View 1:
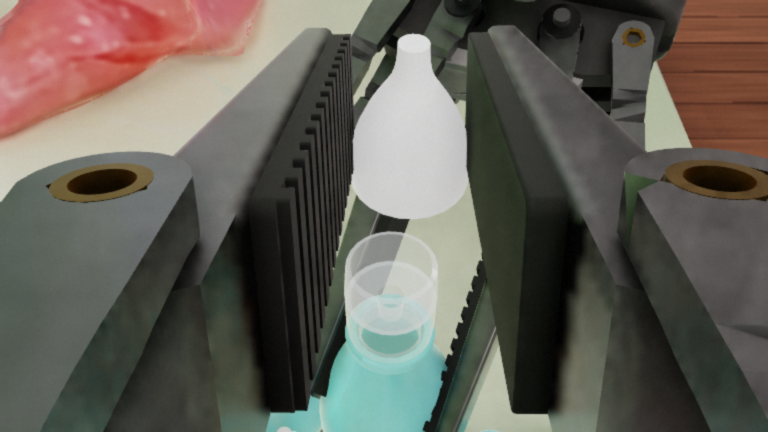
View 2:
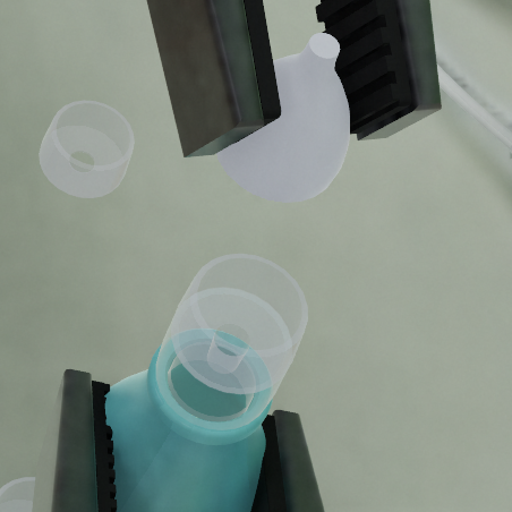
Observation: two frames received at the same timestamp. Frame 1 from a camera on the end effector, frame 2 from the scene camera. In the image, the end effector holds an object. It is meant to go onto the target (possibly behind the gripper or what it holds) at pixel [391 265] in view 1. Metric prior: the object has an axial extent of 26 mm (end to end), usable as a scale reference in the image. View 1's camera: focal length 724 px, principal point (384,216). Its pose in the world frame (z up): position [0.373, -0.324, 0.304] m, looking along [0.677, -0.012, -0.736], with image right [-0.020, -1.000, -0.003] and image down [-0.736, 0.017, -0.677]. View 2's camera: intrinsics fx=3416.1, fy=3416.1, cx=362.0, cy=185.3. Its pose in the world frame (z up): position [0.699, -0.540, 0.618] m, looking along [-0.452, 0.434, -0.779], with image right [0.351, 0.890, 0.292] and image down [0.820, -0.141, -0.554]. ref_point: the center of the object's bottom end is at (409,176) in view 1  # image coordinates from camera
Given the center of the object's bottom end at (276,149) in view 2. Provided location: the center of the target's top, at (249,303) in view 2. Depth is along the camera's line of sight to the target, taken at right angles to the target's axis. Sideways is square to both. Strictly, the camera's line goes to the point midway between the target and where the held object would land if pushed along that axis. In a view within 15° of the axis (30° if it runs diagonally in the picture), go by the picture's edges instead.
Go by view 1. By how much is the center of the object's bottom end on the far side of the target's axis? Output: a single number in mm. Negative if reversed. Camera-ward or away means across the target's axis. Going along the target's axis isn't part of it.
-7.3
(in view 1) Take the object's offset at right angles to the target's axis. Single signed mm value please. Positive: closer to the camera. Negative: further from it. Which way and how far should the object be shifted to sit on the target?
-7.3
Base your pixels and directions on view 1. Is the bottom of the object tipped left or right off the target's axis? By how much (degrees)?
0°
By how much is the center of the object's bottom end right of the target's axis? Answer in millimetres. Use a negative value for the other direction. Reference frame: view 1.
2.9
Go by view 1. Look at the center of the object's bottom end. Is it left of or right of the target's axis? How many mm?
2.9 mm right
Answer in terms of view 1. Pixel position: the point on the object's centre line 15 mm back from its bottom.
(412,105)
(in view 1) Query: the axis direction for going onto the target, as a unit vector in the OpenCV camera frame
[0.00, 0.68, 0.74]
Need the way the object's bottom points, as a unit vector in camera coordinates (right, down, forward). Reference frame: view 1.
[0.00, 0.67, 0.74]
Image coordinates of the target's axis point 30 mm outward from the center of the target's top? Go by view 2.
(303,197)
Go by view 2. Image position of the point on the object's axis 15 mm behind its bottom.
(303,90)
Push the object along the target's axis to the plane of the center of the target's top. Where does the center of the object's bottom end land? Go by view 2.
(219,266)
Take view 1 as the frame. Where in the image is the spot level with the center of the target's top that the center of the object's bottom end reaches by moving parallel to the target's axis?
(405,293)
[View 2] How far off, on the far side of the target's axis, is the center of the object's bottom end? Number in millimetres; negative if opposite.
3.8
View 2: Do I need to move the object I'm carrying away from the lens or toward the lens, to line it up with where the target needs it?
I need to move it toward the lens.
